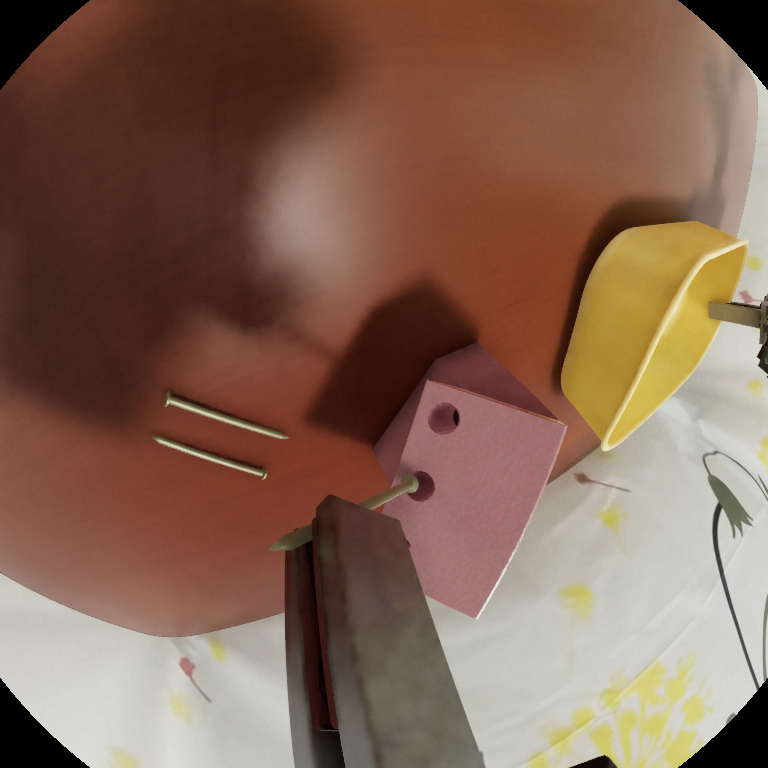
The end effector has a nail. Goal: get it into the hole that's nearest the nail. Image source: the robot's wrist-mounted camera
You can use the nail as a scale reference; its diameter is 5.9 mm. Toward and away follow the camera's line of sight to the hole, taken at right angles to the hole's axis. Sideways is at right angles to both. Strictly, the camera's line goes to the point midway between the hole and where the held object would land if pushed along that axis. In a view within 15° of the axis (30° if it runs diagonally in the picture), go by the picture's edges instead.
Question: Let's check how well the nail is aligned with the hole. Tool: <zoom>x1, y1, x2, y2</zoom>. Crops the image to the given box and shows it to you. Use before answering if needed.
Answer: <zoom>350, 440, 460, 550</zoom>
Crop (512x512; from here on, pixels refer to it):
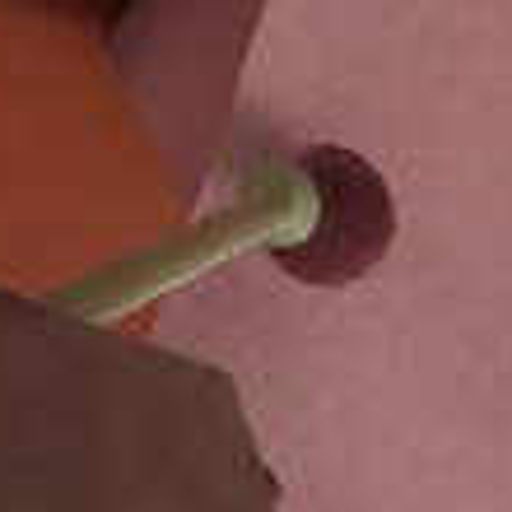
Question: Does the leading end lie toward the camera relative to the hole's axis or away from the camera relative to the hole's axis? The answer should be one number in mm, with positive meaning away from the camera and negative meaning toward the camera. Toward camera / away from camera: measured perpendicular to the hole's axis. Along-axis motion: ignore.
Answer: 2.0
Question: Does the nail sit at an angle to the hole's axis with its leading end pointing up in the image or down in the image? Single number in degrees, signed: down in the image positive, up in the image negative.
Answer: -1
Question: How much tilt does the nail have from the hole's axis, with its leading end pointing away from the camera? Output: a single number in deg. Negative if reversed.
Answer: -1
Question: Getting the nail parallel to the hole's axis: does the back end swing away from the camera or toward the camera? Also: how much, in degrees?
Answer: toward, 1°
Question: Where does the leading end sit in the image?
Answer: [280, 201]
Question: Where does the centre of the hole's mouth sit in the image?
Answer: [323, 215]
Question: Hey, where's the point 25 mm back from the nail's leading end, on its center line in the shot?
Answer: [96, 296]
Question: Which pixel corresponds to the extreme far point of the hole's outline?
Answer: [263, 245]
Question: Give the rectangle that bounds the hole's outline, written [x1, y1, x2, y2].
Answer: [255, 143, 394, 286]
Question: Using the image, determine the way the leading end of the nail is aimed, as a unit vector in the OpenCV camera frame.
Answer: [0.46, 0.06, 0.88]
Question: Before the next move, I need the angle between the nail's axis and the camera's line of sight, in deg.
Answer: 26°
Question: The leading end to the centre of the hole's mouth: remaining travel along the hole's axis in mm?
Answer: 0.8 mm
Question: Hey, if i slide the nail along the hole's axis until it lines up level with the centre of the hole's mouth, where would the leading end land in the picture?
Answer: [285, 199]
